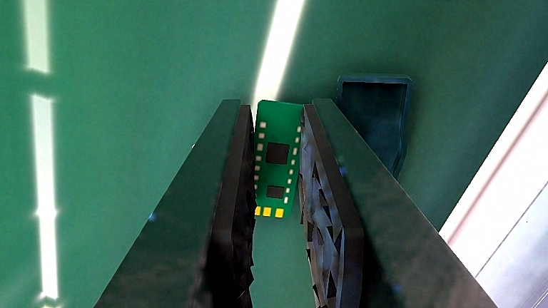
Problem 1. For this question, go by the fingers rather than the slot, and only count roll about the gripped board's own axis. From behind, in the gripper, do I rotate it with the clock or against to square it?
against
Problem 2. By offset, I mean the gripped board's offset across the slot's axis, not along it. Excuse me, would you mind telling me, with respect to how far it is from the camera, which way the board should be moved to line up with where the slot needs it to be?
Nearer the camera
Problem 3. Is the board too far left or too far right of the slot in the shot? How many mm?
Left, 19.9 mm
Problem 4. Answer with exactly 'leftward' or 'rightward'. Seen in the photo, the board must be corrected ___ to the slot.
rightward
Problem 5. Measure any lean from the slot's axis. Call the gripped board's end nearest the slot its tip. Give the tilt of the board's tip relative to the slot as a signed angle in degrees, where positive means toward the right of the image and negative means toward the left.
-12°
